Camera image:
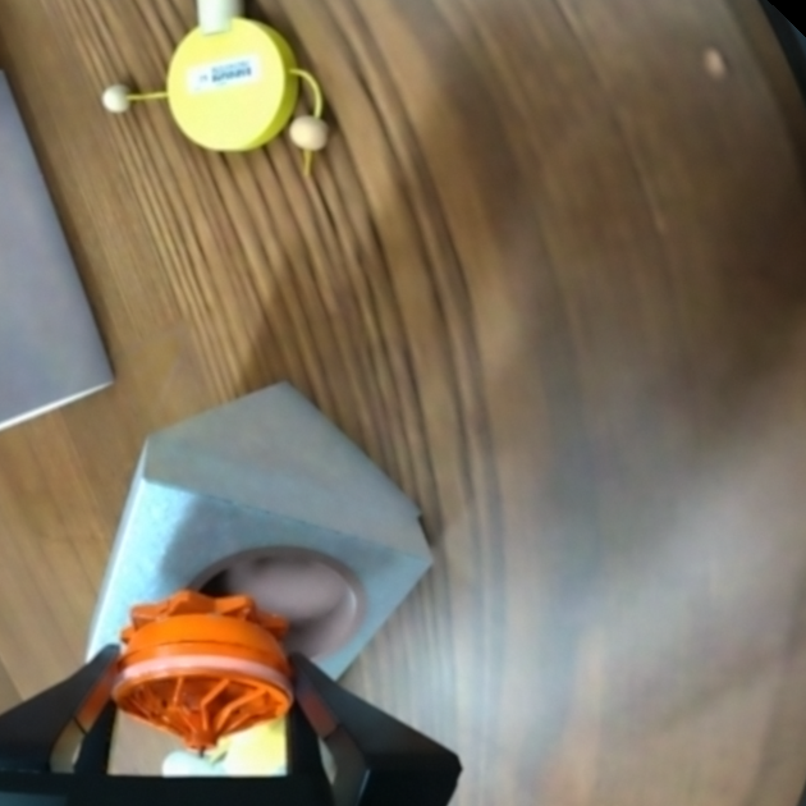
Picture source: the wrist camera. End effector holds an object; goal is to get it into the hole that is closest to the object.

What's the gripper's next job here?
Tilt the object's tail end 3 degrees right and 14 degrees to the near side, pivoting on its leading end. Move the object 22.0 mm right and 12.4 mm to the far side. Then guide it straight in.
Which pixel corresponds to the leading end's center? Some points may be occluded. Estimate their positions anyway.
[204, 632]
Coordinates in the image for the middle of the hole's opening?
[273, 617]
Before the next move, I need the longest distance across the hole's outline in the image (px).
166 px
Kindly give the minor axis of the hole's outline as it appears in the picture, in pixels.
110 px
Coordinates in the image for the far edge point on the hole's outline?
[272, 666]
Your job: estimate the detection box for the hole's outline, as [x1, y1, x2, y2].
[189, 556, 355, 667]
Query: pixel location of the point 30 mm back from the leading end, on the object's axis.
[201, 727]
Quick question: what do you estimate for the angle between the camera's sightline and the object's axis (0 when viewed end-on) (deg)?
64 degrees
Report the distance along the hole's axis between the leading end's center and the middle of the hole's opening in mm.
15.0 mm
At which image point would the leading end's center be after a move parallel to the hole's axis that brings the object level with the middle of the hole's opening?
[204, 595]
